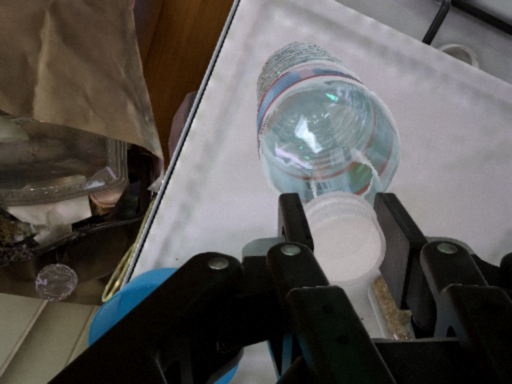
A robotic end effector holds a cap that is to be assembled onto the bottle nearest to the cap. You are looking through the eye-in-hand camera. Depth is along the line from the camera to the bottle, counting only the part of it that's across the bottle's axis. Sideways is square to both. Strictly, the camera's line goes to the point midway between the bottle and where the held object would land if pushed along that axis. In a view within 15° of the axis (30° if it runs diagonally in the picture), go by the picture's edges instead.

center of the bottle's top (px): (349, 193)
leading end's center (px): (335, 229)
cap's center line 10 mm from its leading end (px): (341, 244)
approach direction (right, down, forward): [-0.01, -0.39, 0.92]
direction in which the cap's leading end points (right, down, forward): [-0.02, -0.42, 0.91]
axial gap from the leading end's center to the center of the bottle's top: 16.4 mm
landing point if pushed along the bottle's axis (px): (328, 209)
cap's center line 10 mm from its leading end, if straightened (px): (340, 243)
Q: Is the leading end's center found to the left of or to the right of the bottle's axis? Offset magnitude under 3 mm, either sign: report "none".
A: left
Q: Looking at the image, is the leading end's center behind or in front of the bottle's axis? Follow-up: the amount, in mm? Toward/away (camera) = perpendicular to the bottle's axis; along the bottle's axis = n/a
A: 2.9 mm behind
